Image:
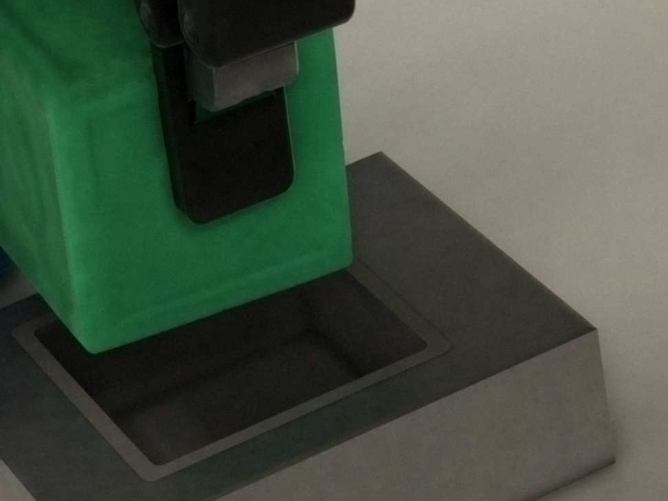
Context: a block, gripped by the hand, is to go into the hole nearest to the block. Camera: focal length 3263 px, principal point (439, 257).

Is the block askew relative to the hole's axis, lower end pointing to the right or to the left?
Left
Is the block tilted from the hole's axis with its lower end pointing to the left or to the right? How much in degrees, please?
Left, 4°
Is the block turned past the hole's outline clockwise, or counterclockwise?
clockwise
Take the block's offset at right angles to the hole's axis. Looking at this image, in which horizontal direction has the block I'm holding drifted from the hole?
To the left.
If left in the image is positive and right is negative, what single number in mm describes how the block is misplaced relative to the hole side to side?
+7.6 mm
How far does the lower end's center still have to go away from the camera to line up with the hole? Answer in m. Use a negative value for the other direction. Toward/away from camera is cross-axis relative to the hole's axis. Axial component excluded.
-0.0154
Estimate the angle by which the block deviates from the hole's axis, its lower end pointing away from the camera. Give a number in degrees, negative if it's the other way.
1
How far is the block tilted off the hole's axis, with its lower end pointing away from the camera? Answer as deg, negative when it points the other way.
1
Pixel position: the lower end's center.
(166, 247)
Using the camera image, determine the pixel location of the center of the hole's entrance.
(227, 338)
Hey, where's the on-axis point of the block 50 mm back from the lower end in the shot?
(134, 15)
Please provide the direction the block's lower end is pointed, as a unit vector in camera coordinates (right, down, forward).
[0.07, 0.84, 0.54]
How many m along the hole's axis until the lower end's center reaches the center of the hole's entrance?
0.0129 m
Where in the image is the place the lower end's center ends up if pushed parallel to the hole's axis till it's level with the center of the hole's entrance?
(178, 303)
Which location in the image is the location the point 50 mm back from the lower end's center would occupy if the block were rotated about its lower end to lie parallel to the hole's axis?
(115, 17)
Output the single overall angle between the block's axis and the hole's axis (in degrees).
4°
